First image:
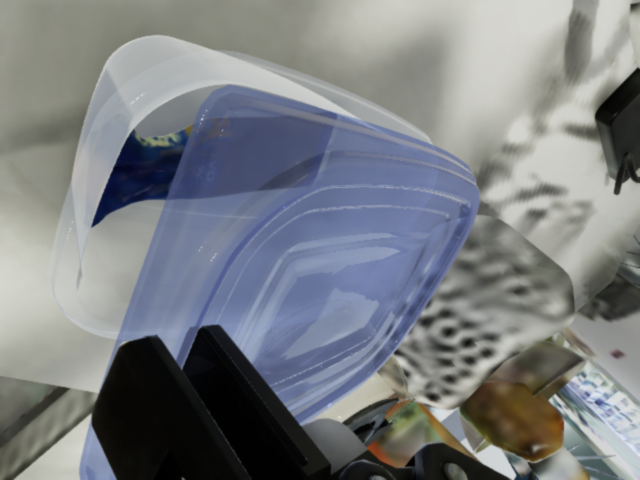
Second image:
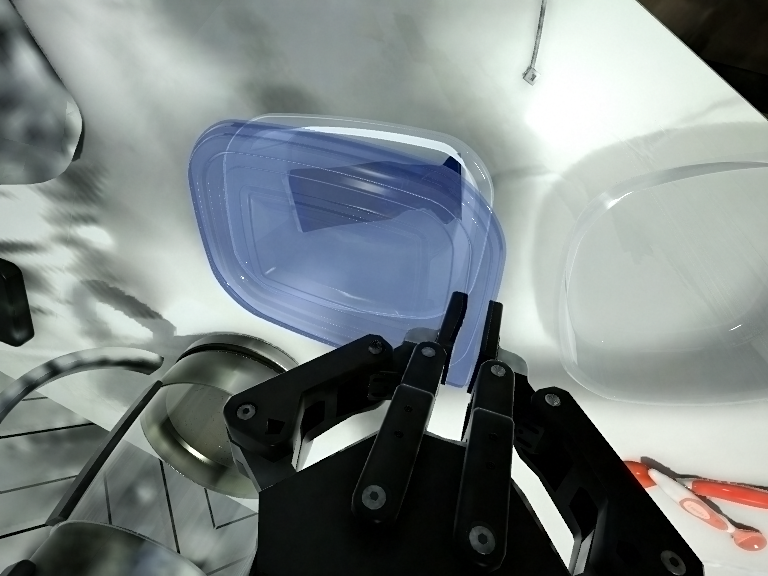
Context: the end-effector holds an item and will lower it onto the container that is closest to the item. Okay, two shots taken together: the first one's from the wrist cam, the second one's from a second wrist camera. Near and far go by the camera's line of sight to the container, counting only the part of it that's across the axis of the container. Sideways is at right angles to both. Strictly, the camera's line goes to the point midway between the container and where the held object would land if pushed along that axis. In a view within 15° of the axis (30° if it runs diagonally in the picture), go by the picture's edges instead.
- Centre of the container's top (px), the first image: (286,235)
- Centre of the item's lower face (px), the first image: (336,305)
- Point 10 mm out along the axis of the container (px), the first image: (298,252)
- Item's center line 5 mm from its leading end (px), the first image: (346,314)
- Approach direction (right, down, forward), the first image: [-0.51, -0.64, 0.57]
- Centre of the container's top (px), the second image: (349,228)
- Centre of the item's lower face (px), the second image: (332,257)
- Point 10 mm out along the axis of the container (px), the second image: (345,234)
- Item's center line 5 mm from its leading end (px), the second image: (327,262)
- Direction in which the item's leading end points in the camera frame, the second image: [0.38, -0.57, 0.73]
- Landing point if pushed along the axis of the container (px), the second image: (351,228)
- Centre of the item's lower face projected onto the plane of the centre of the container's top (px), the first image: (284,235)

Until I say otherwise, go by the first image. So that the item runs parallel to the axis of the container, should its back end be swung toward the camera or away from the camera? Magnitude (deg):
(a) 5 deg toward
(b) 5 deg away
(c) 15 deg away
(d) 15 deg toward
a

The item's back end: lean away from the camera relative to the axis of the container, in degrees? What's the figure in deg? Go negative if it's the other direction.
5

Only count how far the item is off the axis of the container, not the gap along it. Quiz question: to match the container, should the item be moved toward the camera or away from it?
Away from it

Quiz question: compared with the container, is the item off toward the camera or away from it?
Toward it

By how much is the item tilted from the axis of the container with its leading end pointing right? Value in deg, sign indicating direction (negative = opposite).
-13

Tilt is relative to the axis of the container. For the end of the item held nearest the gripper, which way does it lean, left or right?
right

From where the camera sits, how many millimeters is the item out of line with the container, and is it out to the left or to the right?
0.6 mm, to the left

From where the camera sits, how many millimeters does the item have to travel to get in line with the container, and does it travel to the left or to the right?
0.6 mm, to the right
